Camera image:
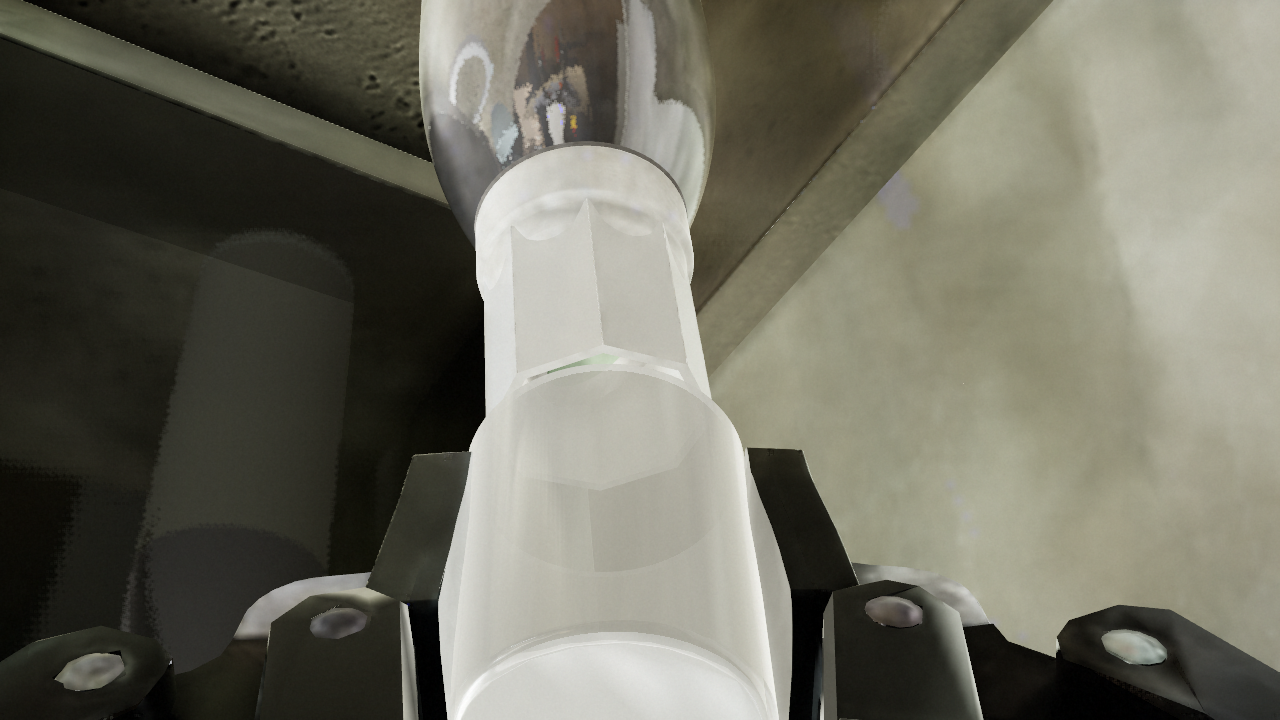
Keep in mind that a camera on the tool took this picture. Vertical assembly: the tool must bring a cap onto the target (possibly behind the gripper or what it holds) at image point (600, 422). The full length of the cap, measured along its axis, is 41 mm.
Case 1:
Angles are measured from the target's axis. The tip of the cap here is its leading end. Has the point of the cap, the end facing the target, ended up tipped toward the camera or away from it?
Away from it
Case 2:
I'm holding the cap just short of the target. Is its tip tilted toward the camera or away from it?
Away from the camera.
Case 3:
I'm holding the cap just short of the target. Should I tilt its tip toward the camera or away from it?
Toward the camera.
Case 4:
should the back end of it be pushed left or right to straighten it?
right
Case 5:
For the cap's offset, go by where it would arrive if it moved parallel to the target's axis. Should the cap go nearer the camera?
Yes
